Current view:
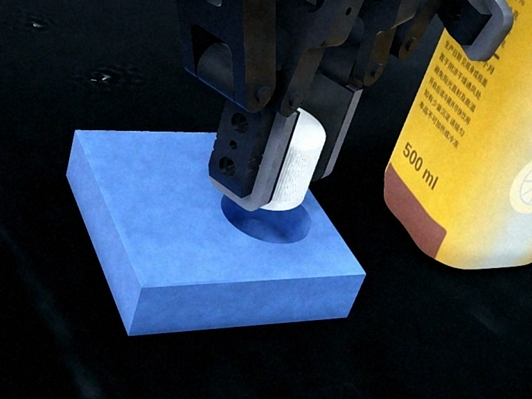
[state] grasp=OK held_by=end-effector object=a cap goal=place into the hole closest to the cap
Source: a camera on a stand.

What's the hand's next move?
Move the cap 4.3 mm right and 3.9 mm toward the camera. Then slide it straight in.
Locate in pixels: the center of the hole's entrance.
(266, 213)
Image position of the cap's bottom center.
(263, 184)
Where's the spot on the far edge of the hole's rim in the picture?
(274, 189)
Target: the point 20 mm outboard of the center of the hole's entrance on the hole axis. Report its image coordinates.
(283, 165)
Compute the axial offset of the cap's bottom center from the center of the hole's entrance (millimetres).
8.1
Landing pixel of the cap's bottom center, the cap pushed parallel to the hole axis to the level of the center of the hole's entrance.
(256, 203)
